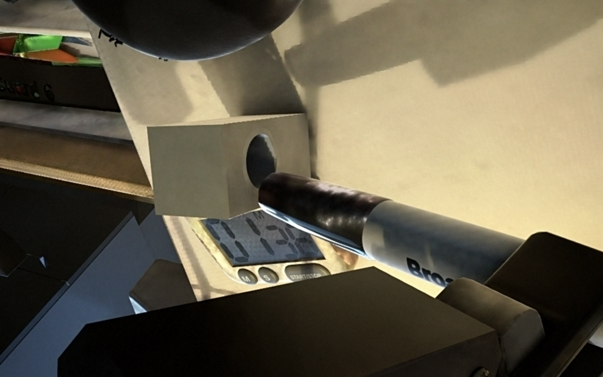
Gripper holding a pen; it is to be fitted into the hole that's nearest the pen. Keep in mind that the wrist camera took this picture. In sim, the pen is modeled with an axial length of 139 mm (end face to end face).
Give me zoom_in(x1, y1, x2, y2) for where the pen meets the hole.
zoom_in(180, 70, 450, 340)
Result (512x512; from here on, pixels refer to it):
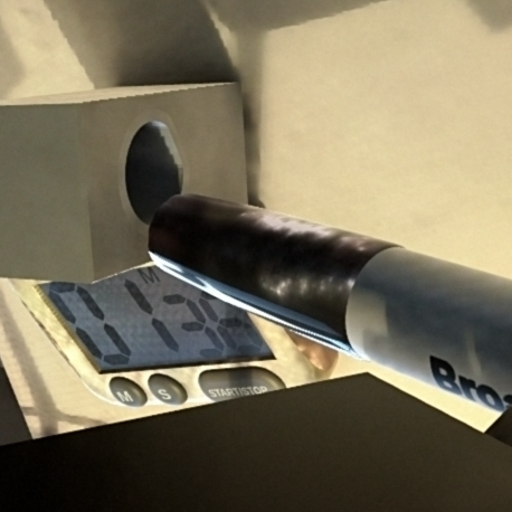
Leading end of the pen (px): [178, 232]
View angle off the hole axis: 56.5°
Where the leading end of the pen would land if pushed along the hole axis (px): [147, 231]

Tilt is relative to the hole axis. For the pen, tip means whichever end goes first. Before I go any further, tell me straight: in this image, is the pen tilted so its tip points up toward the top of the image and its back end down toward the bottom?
Yes

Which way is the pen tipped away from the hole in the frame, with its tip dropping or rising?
rising
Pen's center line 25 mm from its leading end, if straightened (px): [296, 237]

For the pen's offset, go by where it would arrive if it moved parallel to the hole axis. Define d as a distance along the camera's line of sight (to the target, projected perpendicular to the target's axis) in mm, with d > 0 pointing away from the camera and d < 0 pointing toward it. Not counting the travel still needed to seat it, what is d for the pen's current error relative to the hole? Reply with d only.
-2.1

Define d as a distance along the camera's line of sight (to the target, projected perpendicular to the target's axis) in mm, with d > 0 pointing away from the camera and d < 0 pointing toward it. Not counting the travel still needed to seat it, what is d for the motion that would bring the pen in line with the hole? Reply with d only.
2.1
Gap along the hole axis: 6.8 mm

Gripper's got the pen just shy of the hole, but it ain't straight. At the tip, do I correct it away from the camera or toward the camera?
Toward

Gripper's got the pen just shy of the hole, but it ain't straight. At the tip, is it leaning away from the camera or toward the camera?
Away
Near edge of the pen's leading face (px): [145, 230]
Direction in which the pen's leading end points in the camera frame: [-0.66, -0.21, 0.73]
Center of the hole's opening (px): [155, 173]
